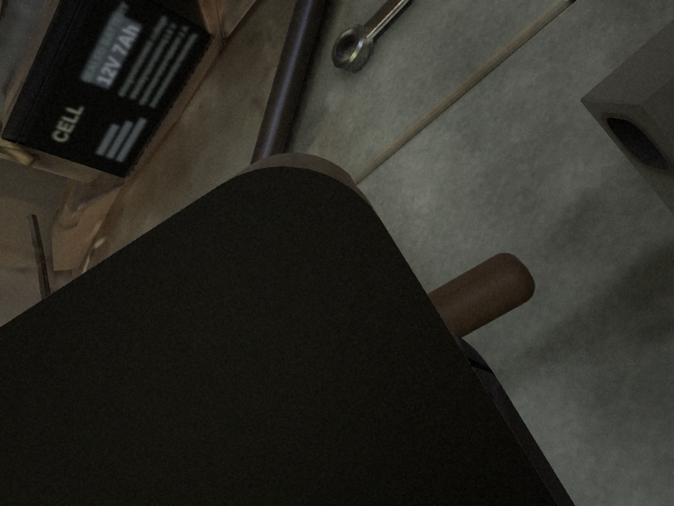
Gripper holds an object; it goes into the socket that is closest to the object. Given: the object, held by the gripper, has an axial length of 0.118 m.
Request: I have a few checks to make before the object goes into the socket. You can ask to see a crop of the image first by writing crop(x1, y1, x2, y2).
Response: crop(344, 70, 674, 400)
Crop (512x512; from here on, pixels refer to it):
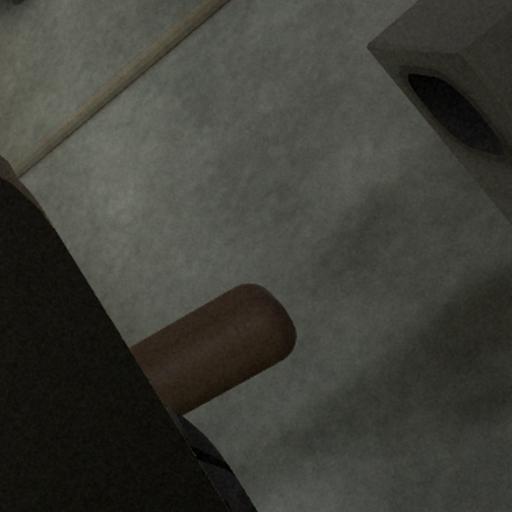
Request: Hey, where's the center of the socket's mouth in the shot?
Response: [453, 113]
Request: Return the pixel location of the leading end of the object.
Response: [283, 308]
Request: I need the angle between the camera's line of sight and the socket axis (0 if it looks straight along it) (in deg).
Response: 77
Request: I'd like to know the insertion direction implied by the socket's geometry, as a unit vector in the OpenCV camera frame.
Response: [0.73, -0.65, -0.22]
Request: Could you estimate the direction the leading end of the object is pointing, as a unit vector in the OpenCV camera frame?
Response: [0.84, -0.51, -0.17]
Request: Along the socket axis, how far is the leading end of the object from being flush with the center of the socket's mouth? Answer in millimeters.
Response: 29.4 mm
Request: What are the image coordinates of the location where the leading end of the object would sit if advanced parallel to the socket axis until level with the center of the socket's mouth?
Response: [460, 166]
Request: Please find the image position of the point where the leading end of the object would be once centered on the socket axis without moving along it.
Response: [254, 277]
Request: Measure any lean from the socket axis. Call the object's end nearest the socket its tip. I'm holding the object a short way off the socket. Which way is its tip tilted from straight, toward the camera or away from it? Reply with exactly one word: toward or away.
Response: away
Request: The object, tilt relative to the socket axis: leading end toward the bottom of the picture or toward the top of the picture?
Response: down
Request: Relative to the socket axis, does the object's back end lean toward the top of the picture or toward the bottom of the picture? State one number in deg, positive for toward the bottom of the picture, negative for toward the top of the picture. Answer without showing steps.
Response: -10
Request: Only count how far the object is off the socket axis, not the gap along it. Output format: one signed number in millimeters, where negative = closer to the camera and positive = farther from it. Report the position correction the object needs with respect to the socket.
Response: -17.0
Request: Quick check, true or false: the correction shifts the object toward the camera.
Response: True
